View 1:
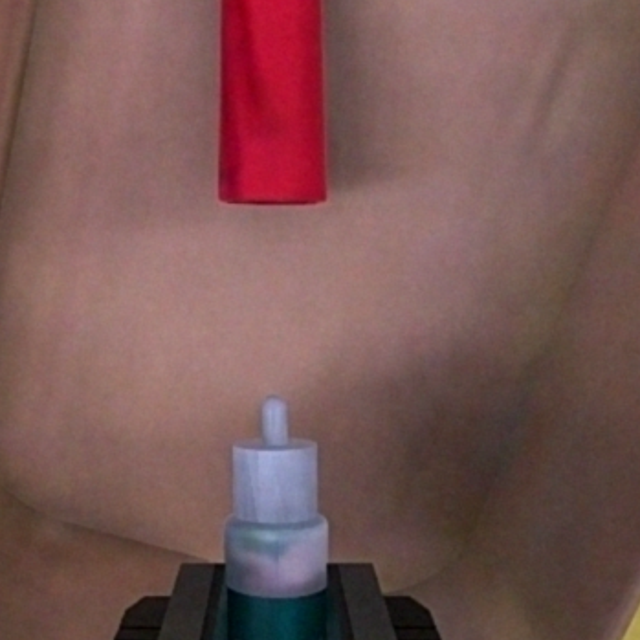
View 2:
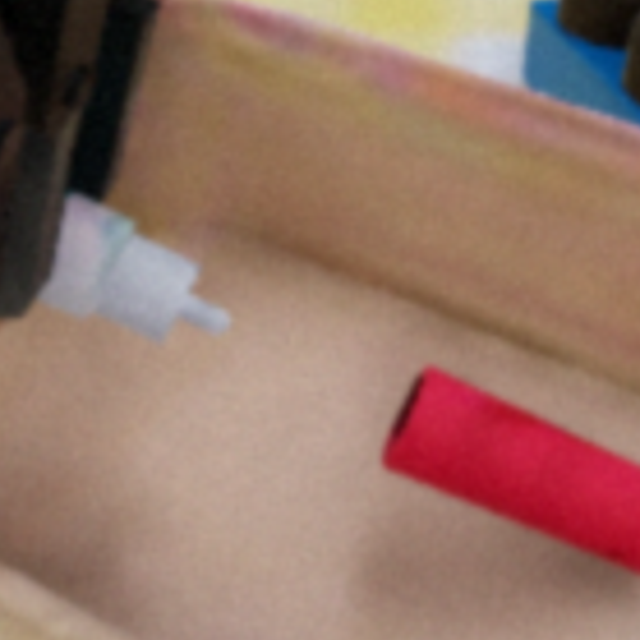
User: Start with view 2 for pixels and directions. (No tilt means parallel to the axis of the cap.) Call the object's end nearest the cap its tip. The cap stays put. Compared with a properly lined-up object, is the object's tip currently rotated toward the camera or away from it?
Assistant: The tip is rotated 2° away from the camera.
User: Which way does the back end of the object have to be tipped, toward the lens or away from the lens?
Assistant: Away from the lens
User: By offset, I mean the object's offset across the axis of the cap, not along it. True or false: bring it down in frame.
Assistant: True
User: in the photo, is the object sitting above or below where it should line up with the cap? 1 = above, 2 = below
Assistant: 1
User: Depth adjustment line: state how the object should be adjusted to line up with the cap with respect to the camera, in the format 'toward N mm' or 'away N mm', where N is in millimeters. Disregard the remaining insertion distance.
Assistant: away 1.4 mm
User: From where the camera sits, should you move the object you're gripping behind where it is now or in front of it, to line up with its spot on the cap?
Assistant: Behind
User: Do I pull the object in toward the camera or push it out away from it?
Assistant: Push it out away from the camera, 1.4 mm.
